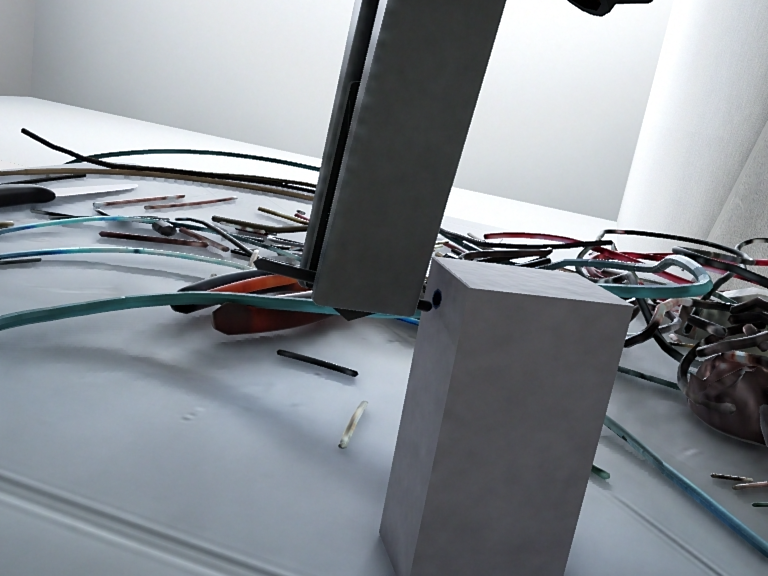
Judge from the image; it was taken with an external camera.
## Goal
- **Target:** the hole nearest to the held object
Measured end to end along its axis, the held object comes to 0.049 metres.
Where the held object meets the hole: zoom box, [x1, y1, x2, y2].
[370, 250, 470, 350]
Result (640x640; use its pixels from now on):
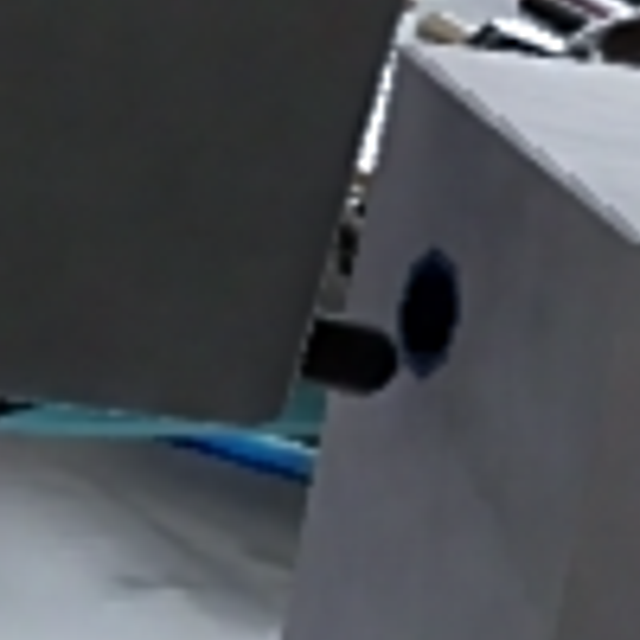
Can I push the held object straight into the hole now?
Not yet. Tilt the held object's rear end 7.6° toward the bottom of the picture and 9.7° to the far side, pivoting on its leading end. Move the held object 2.4 mm toward the top of the picture and 1.0 mm to the far side. Then guide it straight in.
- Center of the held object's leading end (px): (400, 370)
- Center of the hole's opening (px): (428, 313)
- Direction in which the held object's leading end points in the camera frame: [0.88, 0.23, 0.42]
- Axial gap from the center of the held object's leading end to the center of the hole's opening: 1.3 mm
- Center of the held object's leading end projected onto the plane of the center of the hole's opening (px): (430, 373)
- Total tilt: 12.3°
